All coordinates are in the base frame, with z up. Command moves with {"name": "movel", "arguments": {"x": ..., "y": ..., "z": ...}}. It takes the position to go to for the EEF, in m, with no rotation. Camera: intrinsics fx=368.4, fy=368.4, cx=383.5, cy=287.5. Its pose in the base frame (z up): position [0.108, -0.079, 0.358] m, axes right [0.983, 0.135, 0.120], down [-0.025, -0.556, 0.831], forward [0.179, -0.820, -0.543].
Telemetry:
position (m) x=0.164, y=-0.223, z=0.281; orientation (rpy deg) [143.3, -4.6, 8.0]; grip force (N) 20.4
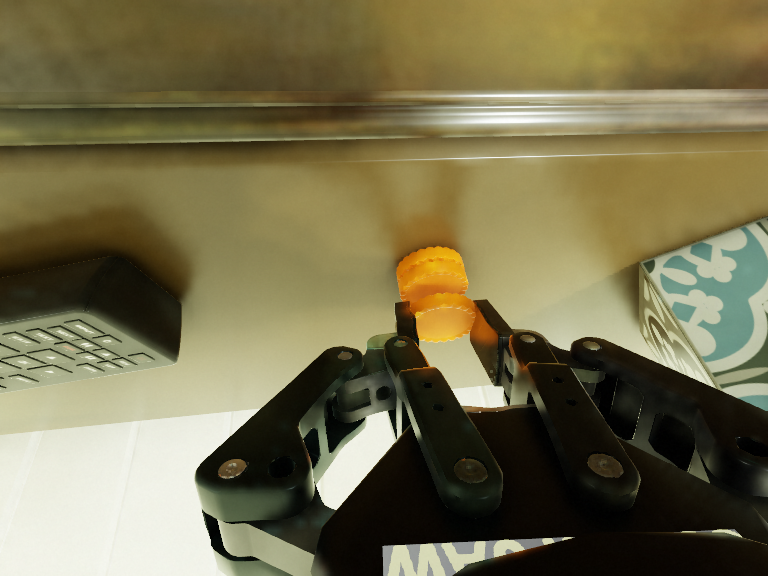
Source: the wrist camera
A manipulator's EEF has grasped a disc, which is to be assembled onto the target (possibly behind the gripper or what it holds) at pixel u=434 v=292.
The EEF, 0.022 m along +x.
{"name": "movel", "arguments": {"x": 0.186, "y": -0.223, "z": 0.281}}
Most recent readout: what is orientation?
[143.3, -4.6, 8.0]
